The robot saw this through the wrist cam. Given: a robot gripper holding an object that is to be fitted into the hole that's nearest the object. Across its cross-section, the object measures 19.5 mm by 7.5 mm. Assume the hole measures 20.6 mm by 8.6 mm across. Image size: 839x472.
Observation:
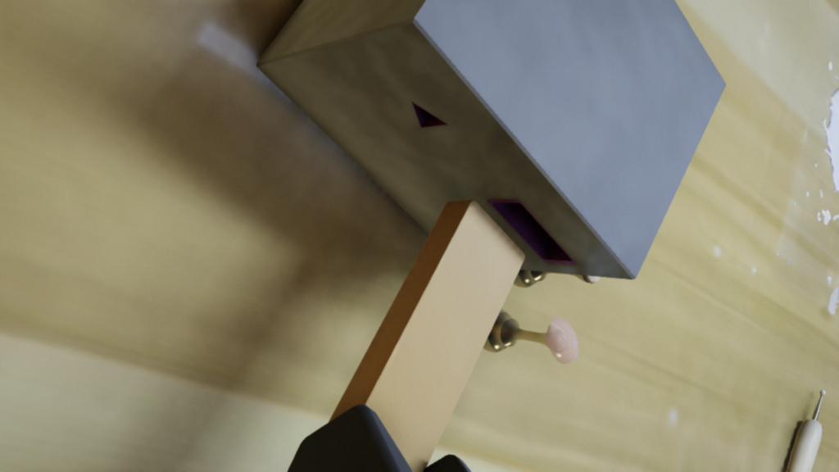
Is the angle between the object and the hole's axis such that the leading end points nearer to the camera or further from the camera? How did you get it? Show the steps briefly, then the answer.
Leading end at [487, 227]
30 mm back along its center line: [424, 354]
If it were straight, that would be at [417, 353]
The difference has a component of 2.1 px nearer to the camera
At about 1.22 px/mm, that's 2.1 / 1.22 = 1.7 mm
Its tail end leans asin(1.7 / 30) = 3° that way, so its leading end points further from the camera
=> Further

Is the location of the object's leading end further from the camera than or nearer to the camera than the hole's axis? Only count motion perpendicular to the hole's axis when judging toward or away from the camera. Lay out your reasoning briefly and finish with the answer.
Leading end at [487, 227], hole at [532, 232]
Gap along the axis ≈ 6.1 mm
Pushed straight in, it lands at [501, 204]
Its miss has a component of 10.3 px nearer to the camera
Scale that way ≈ 2.01 px/mm
Offset = 10.3 / 2.01 = 5.1 mm
=> Nearer

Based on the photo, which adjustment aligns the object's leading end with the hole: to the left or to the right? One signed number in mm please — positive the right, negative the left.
8.5

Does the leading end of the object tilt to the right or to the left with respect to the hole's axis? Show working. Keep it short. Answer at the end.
Leading end at [487, 227]
30 mm back along its center line: [424, 354]
If it were straight, that would be at [417, 353]
The difference has a component of 6.2 px to the right
At about 5.26 px/mm, that's 6.2 / 5.26 = 1.2 mm
Its tail end leans asin(1.2 / 30) = 2° that way, so its leading end points to the left
=> Left

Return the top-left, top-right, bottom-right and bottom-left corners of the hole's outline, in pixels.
[490, 202], [519, 202], [573, 261], [543, 259]

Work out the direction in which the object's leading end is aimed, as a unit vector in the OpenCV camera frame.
[0.44, -0.80, 0.40]

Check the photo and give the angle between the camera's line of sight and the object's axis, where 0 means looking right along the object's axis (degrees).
63
